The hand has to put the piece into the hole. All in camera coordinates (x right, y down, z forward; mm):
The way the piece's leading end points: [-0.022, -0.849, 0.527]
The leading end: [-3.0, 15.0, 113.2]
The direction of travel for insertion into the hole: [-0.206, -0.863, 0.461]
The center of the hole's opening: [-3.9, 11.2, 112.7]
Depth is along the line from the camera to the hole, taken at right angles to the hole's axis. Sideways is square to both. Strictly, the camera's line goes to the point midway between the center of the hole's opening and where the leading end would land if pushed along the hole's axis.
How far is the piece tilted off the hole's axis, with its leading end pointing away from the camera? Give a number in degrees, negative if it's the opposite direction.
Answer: 4
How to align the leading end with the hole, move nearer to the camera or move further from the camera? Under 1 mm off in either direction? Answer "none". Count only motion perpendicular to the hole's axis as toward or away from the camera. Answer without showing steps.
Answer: nearer
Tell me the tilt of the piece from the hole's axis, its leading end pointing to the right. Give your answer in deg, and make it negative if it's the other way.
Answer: 10
